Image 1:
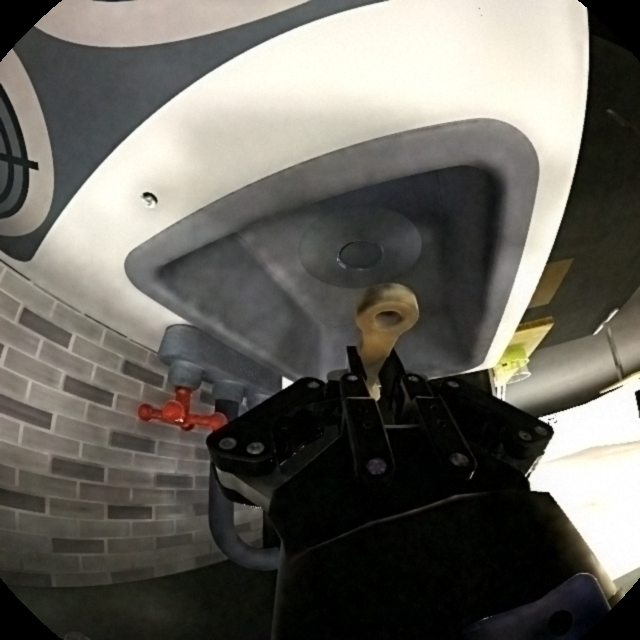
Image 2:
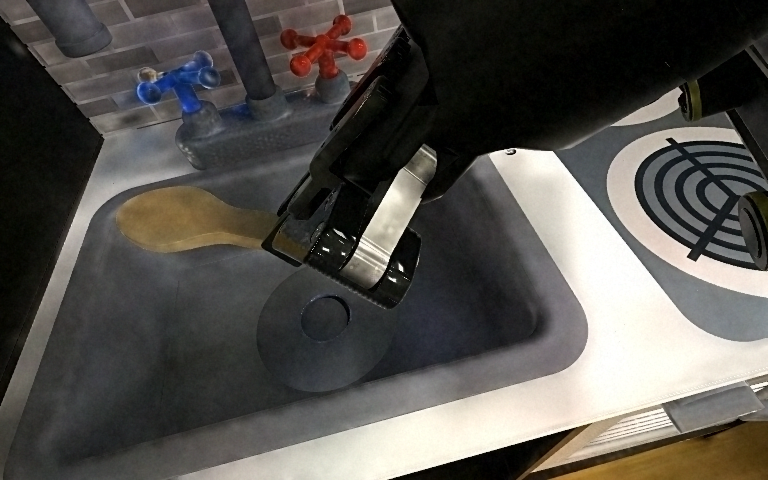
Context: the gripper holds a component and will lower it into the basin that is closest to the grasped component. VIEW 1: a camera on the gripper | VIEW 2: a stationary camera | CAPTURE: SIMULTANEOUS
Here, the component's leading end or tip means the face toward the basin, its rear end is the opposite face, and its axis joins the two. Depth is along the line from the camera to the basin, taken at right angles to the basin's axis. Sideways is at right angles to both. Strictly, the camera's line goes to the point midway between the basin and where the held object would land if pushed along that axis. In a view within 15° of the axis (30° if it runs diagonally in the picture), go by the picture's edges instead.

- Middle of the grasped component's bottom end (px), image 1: (367, 364)
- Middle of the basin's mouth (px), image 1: (365, 338)
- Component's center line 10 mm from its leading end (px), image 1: (368, 378)
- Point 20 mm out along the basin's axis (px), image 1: (367, 367)
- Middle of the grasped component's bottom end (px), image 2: (262, 240)
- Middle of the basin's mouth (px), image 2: (290, 255)
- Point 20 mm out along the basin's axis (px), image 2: (277, 232)
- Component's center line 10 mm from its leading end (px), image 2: (257, 228)
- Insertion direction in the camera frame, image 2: [0.13, 0.61, 0.78]
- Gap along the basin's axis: 14.7 mm
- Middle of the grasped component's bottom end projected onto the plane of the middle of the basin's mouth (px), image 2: (272, 257)
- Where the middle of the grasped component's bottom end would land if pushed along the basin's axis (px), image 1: (366, 344)

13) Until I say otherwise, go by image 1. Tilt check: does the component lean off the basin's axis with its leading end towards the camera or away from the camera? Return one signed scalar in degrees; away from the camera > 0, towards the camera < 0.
7.6

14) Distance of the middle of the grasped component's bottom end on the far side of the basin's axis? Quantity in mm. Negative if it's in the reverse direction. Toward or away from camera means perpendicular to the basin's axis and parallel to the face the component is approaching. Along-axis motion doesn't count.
10.2

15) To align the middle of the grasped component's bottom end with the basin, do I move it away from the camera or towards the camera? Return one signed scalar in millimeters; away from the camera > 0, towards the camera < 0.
-10.2
